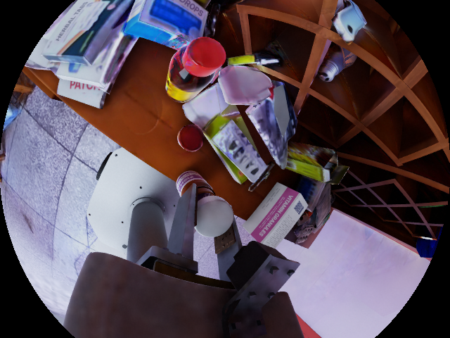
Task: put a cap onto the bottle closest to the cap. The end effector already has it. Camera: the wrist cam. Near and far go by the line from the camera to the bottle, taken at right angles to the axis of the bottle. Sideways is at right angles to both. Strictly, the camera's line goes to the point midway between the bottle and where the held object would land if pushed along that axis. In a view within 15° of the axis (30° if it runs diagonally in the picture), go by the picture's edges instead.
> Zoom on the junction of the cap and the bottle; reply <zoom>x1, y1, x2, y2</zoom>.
<zoom>170, 150, 270, 250</zoom>
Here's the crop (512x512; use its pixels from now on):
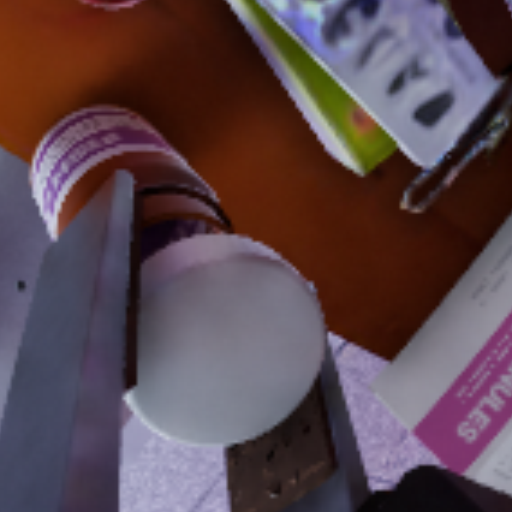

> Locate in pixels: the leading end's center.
(208, 331)

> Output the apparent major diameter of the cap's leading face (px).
205 px

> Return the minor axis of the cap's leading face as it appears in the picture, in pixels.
178 px

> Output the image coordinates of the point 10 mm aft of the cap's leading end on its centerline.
(227, 355)

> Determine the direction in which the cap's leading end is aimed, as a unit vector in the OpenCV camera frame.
[-0.38, -0.15, 0.91]

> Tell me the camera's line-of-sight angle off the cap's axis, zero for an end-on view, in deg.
31 degrees

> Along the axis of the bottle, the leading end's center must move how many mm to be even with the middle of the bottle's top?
18.7 mm

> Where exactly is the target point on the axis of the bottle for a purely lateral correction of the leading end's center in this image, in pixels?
(207, 331)

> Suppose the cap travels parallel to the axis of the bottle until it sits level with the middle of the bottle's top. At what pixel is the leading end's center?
(175, 282)

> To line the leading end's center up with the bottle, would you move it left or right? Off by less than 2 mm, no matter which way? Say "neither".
neither

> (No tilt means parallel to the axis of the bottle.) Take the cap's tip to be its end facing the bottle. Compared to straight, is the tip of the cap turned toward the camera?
No

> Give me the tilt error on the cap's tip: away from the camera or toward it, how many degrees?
Away from the camera, 7°
